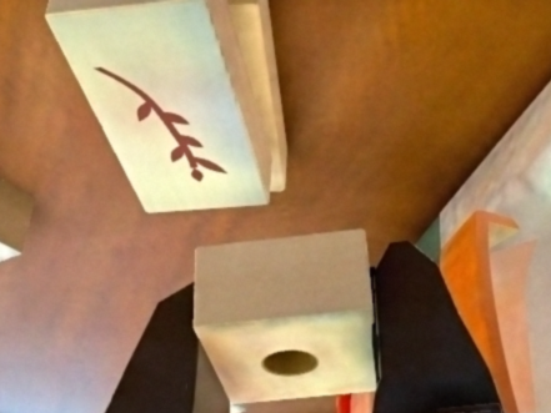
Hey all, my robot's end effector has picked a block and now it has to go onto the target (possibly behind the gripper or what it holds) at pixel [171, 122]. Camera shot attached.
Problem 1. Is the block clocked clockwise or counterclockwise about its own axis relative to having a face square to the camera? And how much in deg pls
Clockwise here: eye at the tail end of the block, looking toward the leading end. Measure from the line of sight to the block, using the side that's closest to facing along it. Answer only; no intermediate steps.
7° counterclockwise
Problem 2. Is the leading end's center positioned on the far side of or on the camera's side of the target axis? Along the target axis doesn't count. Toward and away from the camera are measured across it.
Camera's side
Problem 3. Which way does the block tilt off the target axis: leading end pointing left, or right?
Left
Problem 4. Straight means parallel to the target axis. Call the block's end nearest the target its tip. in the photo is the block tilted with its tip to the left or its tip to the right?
left
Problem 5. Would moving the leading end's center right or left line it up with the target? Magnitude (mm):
26.3 mm left
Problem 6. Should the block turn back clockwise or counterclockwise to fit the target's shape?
counterclockwise
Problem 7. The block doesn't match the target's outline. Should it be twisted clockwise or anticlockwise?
anticlockwise
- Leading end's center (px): (291, 284)
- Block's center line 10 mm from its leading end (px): (293, 332)
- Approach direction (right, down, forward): [0.03, -0.86, 0.51]
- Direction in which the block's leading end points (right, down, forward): [-0.04, -0.85, 0.52]
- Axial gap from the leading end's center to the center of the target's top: 41.5 mm
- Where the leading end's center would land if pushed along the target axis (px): (299, 113)
